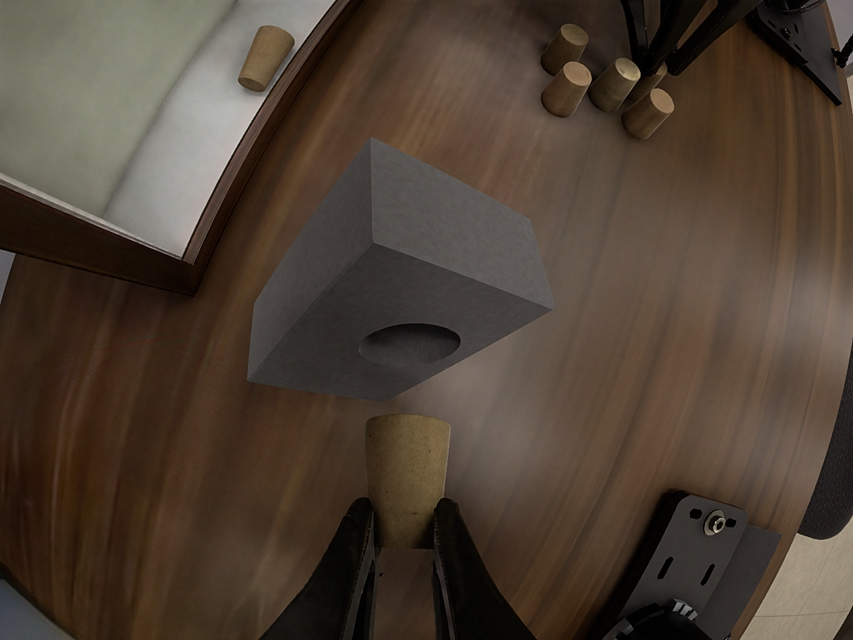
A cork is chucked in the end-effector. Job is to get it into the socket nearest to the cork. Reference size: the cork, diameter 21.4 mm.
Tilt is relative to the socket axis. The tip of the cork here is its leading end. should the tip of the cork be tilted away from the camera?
no

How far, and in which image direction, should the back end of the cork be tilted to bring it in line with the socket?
6.5° to the right

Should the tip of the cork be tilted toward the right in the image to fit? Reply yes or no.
no

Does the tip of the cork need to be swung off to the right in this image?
No.

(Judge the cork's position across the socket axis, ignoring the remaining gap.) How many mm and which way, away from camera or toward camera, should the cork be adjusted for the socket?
4.4 mm toward the camera.

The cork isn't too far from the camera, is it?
Yes, it is.

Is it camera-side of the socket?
No.

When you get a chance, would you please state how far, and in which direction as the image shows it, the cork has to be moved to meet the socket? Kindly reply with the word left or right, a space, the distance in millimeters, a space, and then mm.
right 2.2 mm
